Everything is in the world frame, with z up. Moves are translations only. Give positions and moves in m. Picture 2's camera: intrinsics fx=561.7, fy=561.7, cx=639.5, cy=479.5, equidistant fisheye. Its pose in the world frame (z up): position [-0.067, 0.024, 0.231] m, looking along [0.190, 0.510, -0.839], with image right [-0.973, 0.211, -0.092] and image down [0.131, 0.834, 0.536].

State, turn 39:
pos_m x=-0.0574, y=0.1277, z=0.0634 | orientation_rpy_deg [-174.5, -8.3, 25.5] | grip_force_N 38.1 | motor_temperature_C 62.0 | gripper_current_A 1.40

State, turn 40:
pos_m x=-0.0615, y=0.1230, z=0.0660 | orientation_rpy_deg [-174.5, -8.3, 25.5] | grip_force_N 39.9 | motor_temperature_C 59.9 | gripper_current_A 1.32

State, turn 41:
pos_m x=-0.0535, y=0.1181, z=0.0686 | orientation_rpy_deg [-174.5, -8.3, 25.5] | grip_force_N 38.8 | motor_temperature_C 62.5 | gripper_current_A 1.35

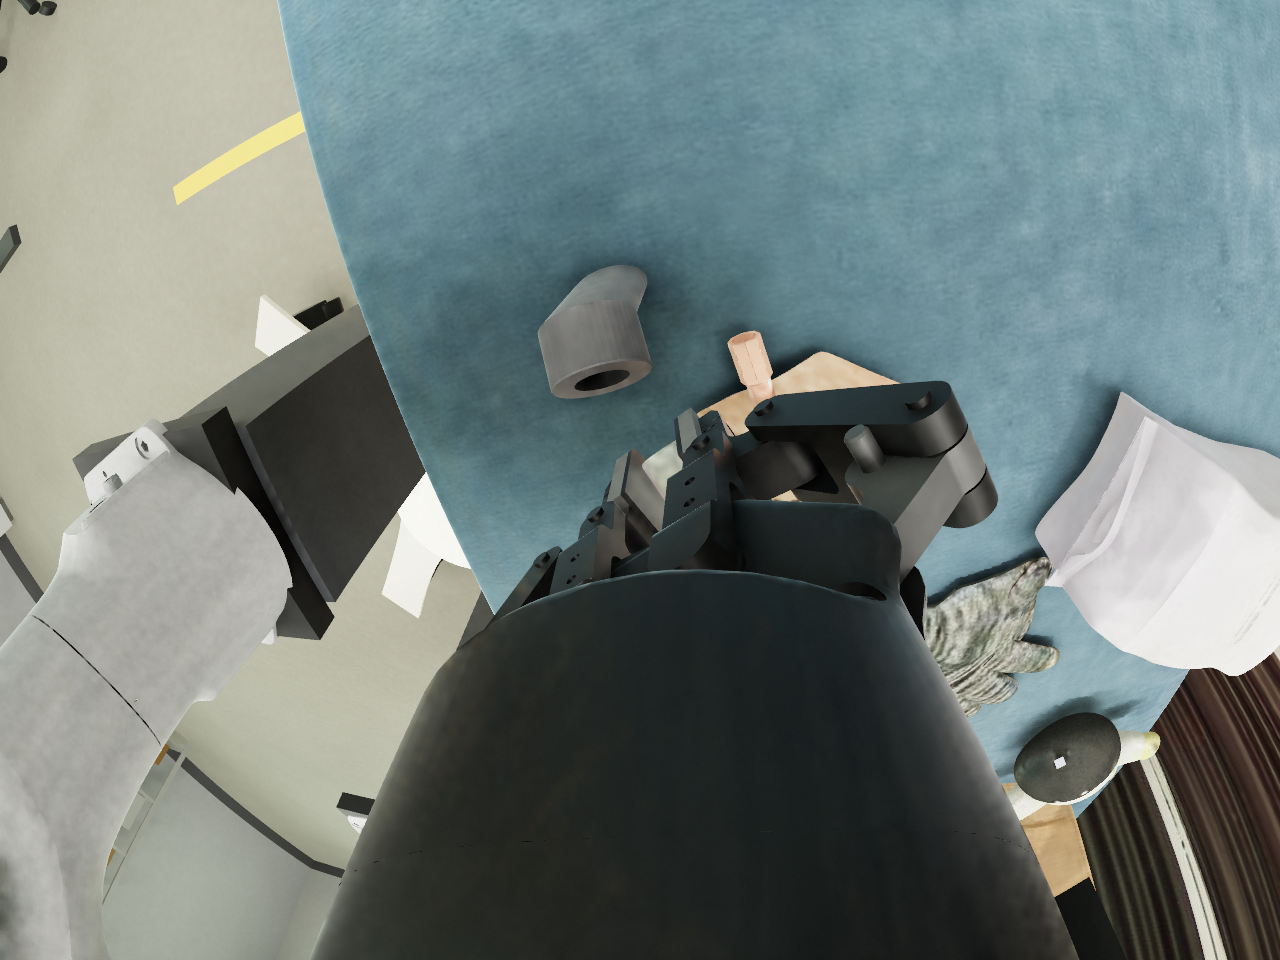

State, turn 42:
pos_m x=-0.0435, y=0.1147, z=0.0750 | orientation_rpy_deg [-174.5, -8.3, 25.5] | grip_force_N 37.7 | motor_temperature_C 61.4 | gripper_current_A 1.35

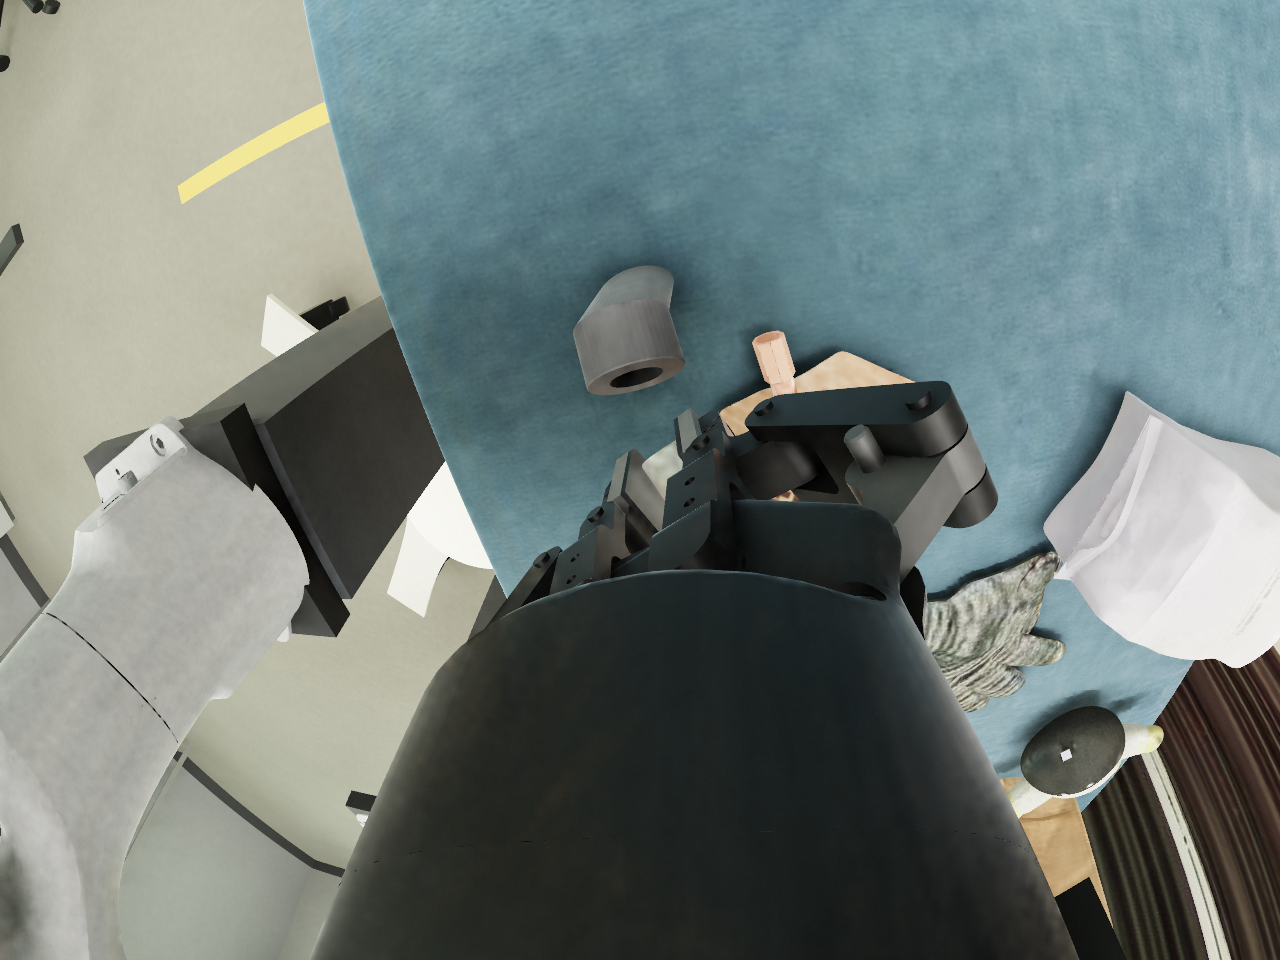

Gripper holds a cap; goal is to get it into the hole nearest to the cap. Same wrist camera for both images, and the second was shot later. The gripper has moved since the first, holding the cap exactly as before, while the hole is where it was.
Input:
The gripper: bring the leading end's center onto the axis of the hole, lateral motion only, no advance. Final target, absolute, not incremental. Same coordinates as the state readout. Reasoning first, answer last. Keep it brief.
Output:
Now at x=-0.0435, y=0.1147, z=0.0750
Move by x=0.0020, y=0.0000, z=0.0005
x: -0.0435 + 0.0020 = -0.0415
y: 0.1147 + 0.0000 = 0.1147
z: 0.0750 + 0.0005 = 0.0755
Answer: x=-0.0415, y=0.1147, z=0.0755
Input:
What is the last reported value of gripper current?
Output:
1.35 A
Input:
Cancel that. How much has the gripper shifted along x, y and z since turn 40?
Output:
x=0.0180, y=-0.0083, z=0.0090
